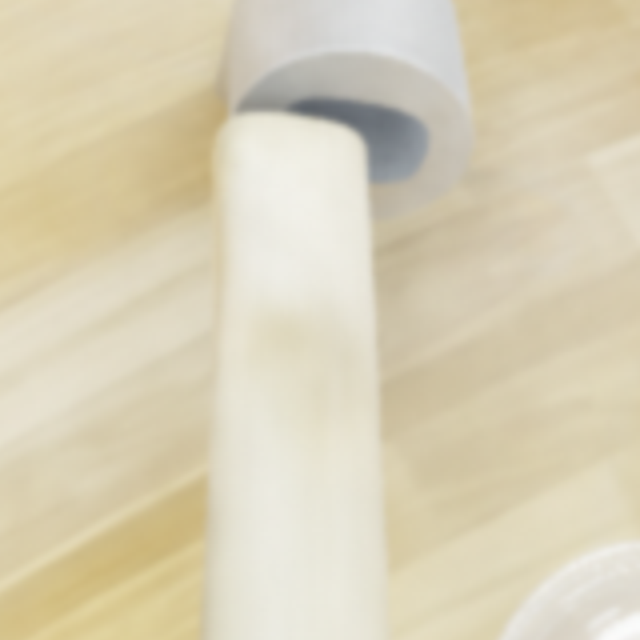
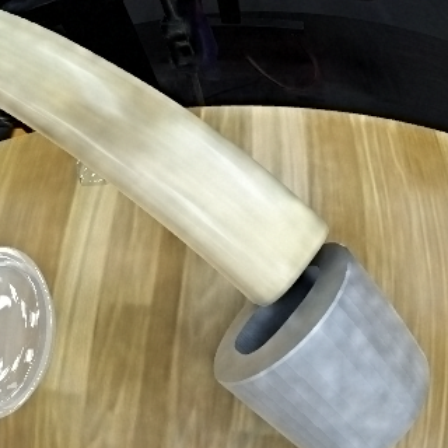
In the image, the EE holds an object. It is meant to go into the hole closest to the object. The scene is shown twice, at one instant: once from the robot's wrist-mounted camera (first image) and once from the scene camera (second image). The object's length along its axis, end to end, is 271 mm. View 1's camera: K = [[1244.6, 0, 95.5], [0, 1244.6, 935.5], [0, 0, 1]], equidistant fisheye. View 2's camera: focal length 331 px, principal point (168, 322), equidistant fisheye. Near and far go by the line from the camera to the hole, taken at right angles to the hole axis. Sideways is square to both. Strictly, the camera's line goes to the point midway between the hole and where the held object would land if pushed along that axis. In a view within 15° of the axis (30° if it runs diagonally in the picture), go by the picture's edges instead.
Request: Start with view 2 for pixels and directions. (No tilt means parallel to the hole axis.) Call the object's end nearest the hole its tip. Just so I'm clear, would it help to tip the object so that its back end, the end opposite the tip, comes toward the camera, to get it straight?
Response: Yes
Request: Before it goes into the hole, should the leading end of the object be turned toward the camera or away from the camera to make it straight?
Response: away
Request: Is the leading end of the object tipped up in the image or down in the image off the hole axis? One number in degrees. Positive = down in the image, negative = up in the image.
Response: -2
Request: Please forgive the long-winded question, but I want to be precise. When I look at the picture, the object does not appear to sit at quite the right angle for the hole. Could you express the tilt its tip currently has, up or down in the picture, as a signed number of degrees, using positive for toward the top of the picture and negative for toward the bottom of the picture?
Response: +2°
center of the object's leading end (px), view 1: (289, 147)
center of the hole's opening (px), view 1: (351, 141)
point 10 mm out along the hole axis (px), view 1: (353, 176)
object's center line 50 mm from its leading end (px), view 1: (293, 359)
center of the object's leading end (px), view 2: (294, 267)
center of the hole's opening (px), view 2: (275, 307)
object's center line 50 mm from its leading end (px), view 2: (140, 141)
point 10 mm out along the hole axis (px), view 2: (246, 280)
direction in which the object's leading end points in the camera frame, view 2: [0.77, 0.63, 0.08]
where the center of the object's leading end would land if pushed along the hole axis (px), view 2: (300, 273)
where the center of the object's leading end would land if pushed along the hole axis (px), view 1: (288, 139)
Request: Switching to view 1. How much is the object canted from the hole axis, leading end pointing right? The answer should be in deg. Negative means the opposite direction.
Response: -1
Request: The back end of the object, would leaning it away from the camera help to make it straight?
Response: No
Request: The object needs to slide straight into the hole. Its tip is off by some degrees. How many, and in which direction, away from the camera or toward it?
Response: 3 degrees, toward the camera.
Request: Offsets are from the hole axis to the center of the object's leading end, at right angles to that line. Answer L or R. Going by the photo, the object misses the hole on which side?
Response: L
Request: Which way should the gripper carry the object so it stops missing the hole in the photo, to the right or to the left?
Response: It should carry it to the right.
